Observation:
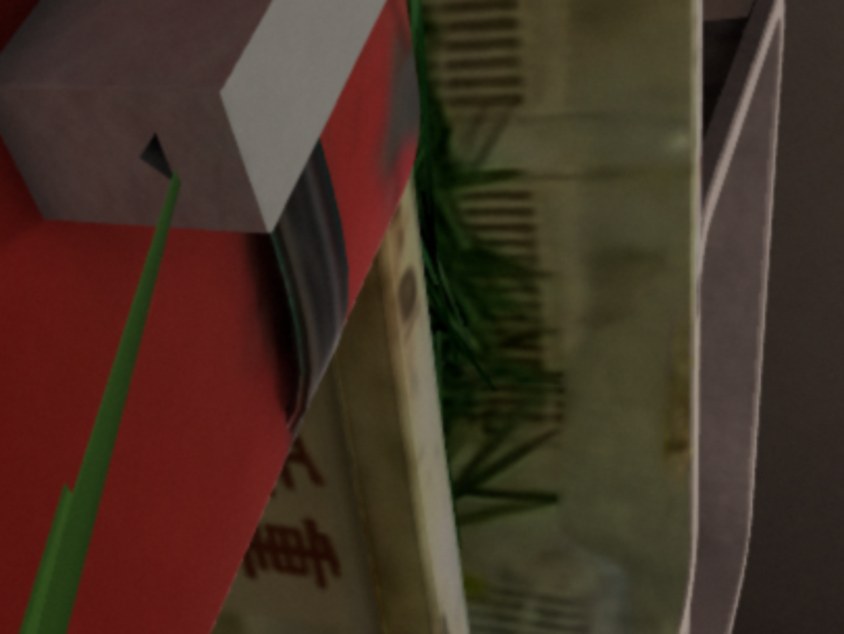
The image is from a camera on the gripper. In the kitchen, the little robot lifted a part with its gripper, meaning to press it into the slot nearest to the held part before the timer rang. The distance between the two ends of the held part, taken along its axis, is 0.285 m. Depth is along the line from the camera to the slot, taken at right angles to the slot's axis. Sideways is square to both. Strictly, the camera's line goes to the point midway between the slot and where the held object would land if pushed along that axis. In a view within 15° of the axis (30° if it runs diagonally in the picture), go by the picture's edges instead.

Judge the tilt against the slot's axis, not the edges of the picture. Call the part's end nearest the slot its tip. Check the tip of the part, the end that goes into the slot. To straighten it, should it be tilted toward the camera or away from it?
Toward the camera
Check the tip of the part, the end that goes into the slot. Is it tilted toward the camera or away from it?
Away from it
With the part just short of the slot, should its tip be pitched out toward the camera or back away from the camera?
Out toward the camera
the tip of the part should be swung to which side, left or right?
right
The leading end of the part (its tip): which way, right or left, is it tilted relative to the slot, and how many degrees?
Left, 8.7°
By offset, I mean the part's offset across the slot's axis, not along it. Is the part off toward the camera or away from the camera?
toward the camera
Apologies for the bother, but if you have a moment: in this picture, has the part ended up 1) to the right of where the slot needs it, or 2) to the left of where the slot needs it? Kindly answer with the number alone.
1
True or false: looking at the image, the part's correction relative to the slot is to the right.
False
